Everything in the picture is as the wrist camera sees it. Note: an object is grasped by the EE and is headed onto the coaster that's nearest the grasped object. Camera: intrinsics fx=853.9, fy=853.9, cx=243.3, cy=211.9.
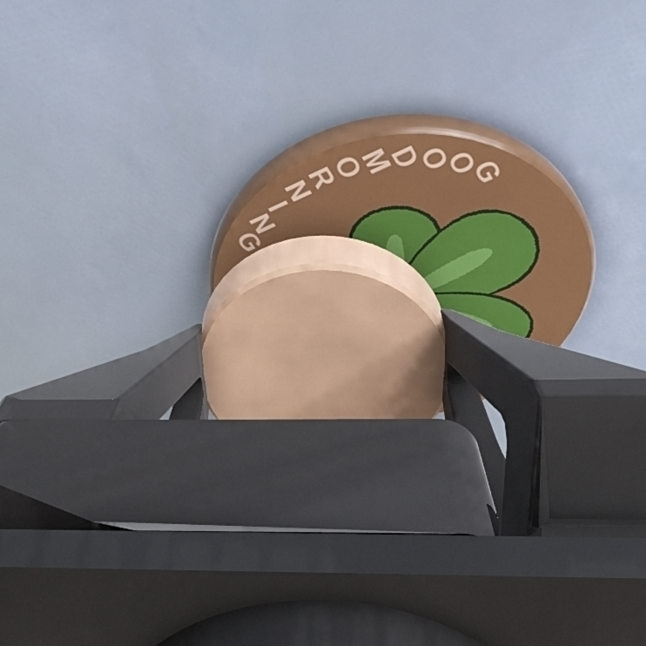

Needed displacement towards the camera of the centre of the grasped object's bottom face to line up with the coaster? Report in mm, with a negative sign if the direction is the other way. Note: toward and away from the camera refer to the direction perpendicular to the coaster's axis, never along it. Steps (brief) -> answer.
Leading end at (322, 337), coaster at (398, 293)
Gap along the axis ≈ 19.8 mm
Pushed straight on, it lands at (319, 282)
Its miss has a component of 18.2 px towards the camera
Scale that way ≈ 2.96 px/mm
Offset = 18.2 / 2.96 = 6.1 mm
Final answer: -6.1
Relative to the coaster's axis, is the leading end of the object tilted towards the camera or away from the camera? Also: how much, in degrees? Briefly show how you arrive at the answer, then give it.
If it were straight, the object would be seen about 44° from end-on
It's seen about 36° from end-on
Its rear end leans 44 - 36 = 8° towards the camera, so its leading end points away from the camera
Final answer: 8° away
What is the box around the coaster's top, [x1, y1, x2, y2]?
[211, 130, 593, 420]
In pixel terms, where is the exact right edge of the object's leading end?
(444, 327)
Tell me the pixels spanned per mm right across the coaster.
4.0
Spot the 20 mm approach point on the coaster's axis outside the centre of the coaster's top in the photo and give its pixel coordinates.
(407, 349)
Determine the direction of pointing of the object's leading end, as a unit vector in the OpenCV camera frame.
[0.07, -0.47, 0.88]
